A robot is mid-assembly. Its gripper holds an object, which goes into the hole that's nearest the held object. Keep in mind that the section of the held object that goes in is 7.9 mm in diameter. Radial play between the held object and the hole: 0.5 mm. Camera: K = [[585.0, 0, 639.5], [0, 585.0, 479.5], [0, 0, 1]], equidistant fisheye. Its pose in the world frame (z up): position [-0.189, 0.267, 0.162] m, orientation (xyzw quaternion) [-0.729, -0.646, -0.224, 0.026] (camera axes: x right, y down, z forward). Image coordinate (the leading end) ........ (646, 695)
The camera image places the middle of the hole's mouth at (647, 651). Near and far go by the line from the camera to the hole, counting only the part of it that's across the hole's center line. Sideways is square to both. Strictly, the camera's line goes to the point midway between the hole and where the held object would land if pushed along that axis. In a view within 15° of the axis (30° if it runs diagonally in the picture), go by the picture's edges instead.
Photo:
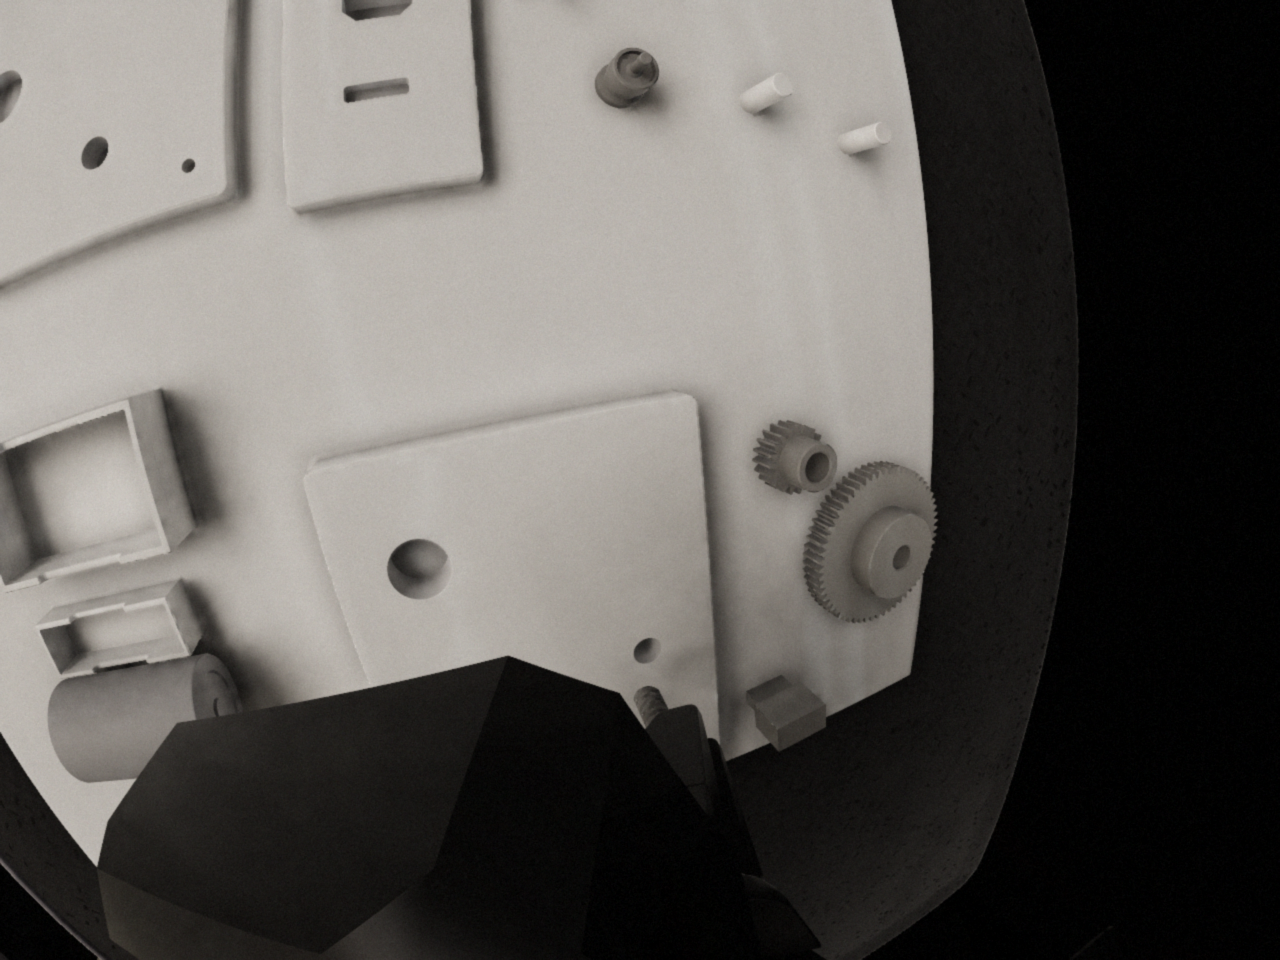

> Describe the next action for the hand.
Tilt the object's back end 6° right, pivoting on its leading end. Move the object 8.1 mm right and 3.7 mm towards the camera. Then guide it straight in.

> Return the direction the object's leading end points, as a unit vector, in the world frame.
[-0.03, 0.10, -0.99]

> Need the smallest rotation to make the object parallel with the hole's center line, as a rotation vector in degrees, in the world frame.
[-6, -1, 0]

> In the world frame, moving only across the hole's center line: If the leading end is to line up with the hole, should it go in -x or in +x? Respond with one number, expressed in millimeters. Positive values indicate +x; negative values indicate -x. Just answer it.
-6.7

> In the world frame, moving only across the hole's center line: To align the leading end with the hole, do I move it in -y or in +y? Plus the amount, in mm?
+y, 5.8 mm

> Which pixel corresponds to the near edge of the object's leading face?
(640, 687)

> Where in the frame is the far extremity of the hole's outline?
(654, 660)

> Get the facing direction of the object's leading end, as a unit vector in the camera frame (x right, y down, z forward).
[-0.27, -0.29, 0.92]

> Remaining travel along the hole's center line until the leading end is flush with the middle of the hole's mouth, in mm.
12.6 mm

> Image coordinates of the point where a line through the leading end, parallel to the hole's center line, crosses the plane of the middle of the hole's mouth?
(631, 673)

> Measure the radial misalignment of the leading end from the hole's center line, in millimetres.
8.9 mm
